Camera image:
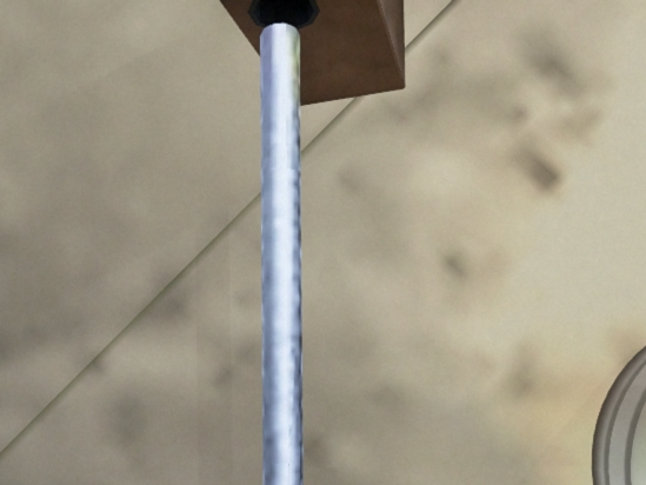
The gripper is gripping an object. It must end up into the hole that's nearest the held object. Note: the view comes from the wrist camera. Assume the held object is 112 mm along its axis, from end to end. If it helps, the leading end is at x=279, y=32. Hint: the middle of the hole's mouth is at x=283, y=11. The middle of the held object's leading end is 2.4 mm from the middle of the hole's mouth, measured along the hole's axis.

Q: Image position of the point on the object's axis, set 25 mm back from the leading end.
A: x=281, y=189
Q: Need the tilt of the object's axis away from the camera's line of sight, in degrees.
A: 61.2
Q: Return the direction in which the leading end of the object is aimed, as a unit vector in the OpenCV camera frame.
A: [-0.01, -1.00, 0.04]
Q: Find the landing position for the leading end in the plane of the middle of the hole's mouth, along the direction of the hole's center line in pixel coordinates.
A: x=279, y=17
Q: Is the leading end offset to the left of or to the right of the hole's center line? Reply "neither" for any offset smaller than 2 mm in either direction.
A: neither
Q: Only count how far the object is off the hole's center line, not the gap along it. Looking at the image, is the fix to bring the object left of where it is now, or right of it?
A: The fix is to bring it right.
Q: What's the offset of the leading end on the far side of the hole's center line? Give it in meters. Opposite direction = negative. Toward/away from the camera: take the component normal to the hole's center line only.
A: 0.0015
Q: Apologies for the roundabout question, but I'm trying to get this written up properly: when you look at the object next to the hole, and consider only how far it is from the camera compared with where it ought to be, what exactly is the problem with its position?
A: It's too far from the camera
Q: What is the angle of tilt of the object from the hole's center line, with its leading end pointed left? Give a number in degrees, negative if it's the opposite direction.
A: 0.3
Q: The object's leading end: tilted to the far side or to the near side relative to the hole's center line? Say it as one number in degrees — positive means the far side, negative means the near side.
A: -1.8
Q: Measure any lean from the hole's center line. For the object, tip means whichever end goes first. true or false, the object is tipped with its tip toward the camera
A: true
